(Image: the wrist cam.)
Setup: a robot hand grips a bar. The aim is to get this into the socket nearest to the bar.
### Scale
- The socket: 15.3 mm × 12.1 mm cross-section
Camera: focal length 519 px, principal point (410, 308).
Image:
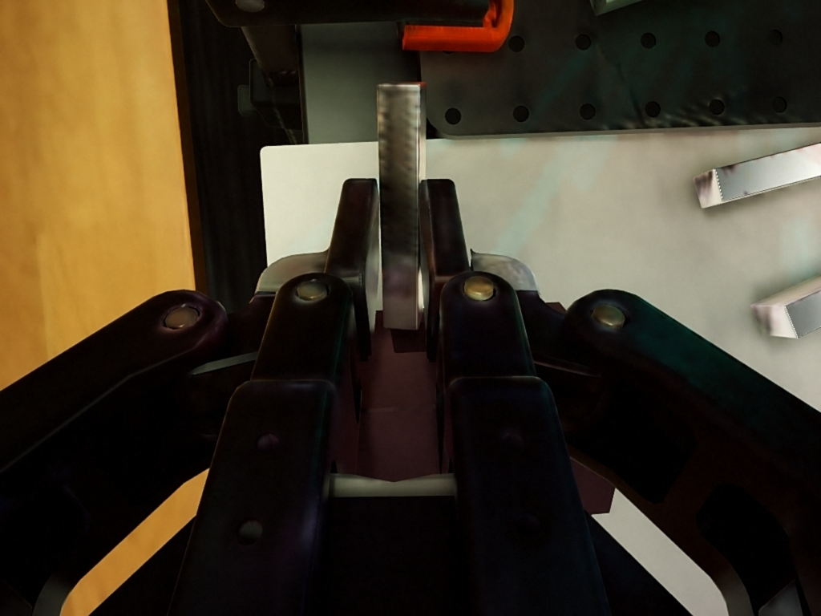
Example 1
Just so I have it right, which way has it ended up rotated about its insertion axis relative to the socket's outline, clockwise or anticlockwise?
Clockwise

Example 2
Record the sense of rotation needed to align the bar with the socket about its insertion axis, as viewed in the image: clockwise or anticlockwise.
anticlockwise

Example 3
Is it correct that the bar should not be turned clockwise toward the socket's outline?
Yes

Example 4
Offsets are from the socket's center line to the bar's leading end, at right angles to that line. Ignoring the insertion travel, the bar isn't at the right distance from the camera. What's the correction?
Bring it closer to the camera.

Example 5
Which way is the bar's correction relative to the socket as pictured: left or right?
Right

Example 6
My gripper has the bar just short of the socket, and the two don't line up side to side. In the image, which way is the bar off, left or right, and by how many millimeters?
Left, 3.1 mm

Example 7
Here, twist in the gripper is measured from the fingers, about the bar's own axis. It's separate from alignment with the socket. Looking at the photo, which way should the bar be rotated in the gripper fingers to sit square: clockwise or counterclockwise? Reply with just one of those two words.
counterclockwise

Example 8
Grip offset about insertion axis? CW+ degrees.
+8°

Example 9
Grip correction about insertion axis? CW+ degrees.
-8°
